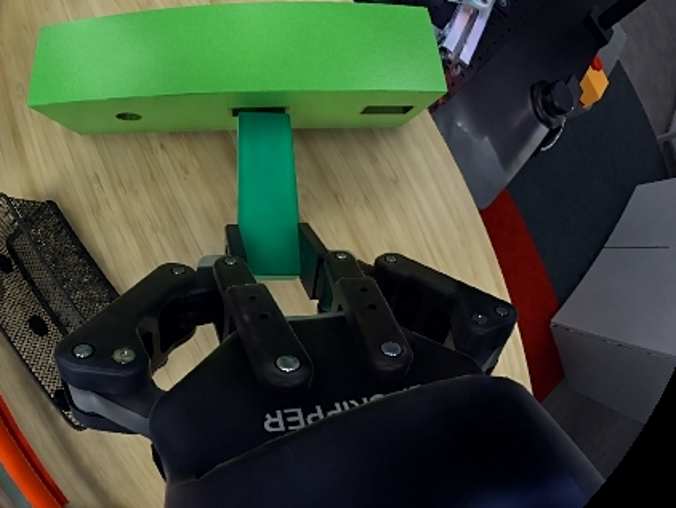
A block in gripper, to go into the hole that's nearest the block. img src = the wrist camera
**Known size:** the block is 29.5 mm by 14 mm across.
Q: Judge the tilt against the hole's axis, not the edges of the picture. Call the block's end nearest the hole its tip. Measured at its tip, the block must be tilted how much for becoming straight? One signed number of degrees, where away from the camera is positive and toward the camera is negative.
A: -20°
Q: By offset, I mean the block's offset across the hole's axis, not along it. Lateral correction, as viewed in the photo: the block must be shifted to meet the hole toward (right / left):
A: Left
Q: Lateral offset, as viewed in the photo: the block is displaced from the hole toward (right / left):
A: Right
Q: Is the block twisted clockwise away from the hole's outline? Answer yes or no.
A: Yes
